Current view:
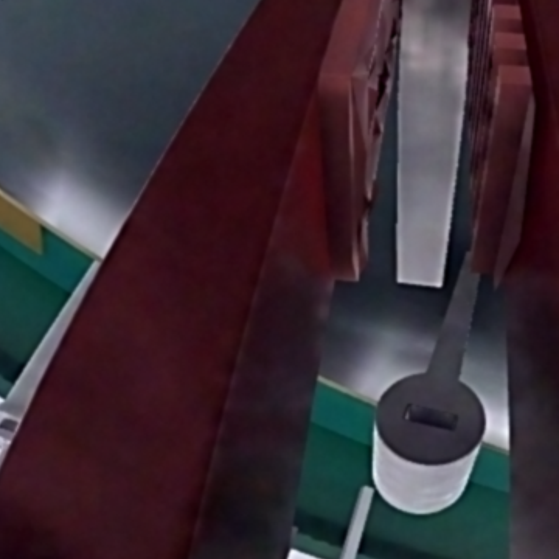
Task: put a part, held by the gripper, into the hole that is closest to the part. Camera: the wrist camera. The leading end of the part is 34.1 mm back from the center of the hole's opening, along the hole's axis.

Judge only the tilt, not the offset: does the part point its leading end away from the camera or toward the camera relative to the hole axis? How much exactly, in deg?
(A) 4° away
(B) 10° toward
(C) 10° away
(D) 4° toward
A
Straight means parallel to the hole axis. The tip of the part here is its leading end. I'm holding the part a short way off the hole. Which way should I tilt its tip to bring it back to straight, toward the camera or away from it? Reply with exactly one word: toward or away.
toward
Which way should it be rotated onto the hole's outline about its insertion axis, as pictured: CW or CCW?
CW
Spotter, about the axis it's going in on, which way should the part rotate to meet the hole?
Clockwise
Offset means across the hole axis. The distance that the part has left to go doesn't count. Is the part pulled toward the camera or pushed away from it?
pushed
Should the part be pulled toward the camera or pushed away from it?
pulled
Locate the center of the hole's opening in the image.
(430, 417)
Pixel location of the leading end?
(419, 280)
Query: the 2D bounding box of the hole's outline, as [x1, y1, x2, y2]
[404, 404, 456, 430]
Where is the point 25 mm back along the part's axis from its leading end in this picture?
(427, 189)
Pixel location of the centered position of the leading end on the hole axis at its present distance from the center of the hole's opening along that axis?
(446, 330)
